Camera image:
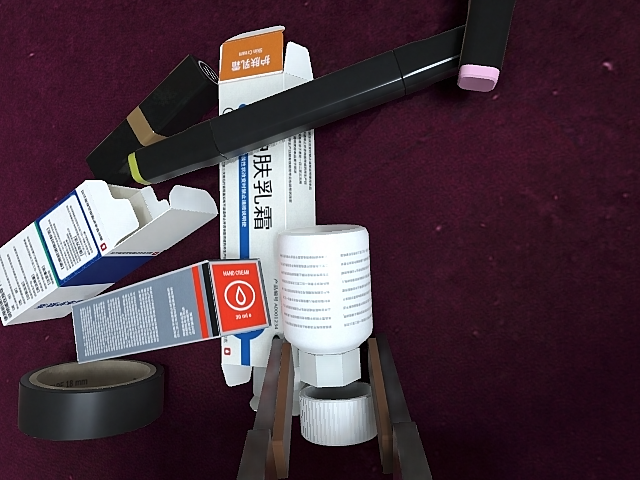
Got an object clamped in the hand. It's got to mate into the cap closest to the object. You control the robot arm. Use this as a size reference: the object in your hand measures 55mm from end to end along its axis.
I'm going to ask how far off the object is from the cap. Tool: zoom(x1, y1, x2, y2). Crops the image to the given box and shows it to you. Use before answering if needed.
zoom(260, 180, 520, 440)
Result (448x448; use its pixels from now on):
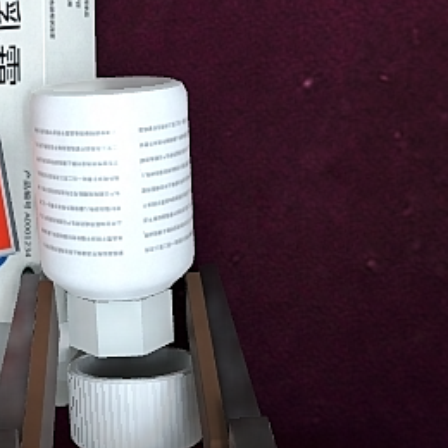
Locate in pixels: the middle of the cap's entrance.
[134, 362]
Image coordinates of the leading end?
[121, 335]
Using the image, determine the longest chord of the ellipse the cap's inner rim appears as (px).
117 px
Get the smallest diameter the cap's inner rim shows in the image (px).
31 px
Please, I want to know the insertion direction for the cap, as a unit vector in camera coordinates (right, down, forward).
[0.06, 1.00, -0.05]
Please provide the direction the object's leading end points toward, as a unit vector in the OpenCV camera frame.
[0.06, 0.99, 0.11]
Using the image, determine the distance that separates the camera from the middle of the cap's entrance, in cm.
19.1 cm
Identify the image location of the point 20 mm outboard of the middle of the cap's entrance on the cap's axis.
[129, 268]
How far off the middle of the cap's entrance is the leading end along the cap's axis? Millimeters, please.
5 mm
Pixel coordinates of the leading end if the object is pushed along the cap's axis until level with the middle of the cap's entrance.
[123, 360]
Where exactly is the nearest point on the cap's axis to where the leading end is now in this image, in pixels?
[133, 336]
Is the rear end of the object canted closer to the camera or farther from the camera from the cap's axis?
Closer
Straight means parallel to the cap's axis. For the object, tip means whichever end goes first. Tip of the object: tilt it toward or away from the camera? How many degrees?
Toward, 9.2°
